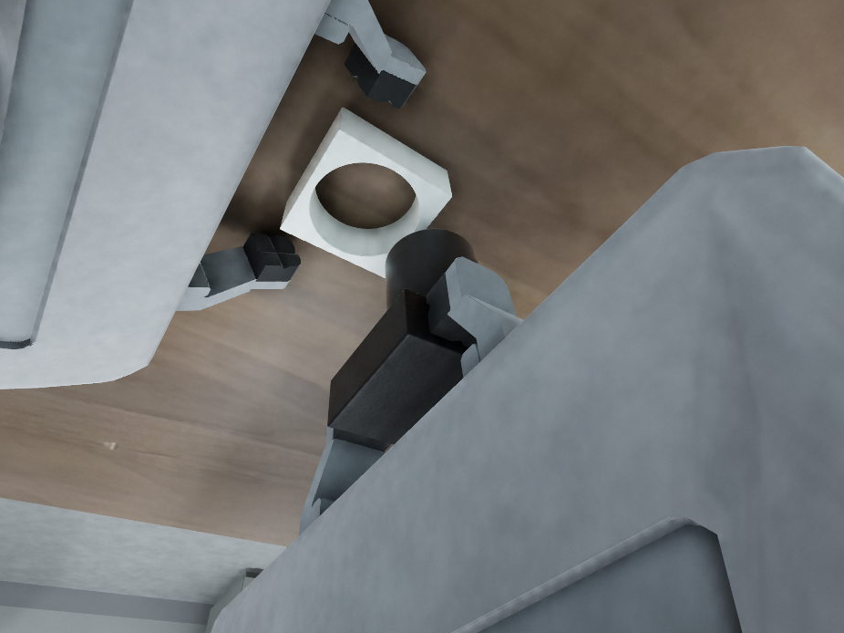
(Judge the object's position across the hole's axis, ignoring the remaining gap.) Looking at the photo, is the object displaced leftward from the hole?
No
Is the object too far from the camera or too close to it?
Too far from the camera, by 19 mm.
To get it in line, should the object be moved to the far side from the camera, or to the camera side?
To the camera side, 19 mm.
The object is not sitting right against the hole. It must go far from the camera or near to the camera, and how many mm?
Near to the camera, by 19 mm.
